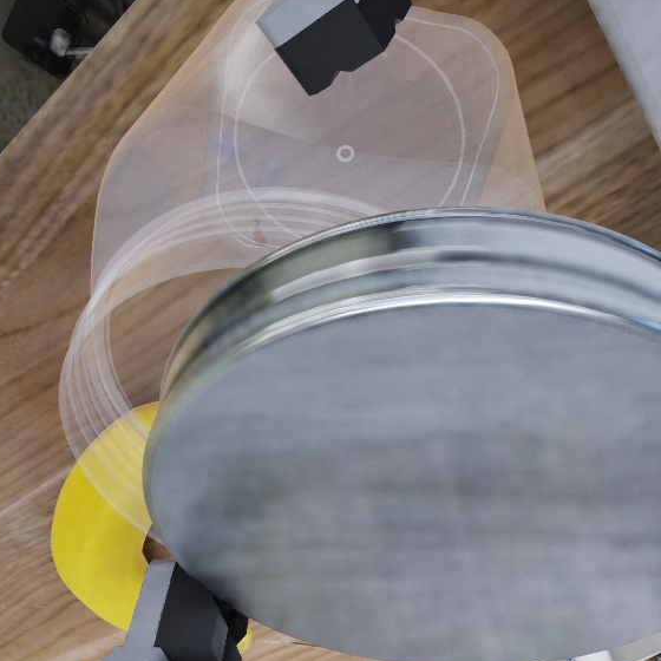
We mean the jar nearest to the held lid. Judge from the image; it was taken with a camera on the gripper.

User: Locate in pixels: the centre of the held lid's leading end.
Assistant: (438,449)

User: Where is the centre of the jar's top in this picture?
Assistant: (274,454)

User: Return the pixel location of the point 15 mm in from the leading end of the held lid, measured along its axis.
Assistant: (441,535)

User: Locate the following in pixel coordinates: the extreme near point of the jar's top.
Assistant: (279,259)

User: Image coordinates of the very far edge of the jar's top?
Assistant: (271,584)

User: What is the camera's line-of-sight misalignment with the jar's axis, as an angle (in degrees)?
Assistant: 47°

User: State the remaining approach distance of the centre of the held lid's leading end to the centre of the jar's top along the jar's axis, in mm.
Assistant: 6 mm

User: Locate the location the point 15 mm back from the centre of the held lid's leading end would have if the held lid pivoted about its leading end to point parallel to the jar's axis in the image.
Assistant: (438,529)

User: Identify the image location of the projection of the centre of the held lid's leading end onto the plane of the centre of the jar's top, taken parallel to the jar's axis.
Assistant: (438,420)

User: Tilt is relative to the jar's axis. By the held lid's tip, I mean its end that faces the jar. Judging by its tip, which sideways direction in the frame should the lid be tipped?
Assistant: Right

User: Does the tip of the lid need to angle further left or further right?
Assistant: Further right

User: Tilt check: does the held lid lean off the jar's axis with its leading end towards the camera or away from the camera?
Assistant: Towards

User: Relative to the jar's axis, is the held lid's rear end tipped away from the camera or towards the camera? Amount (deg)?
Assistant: Away, 5°

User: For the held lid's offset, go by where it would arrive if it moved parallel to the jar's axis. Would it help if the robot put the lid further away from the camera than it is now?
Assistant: Yes

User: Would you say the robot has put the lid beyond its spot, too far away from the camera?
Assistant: No
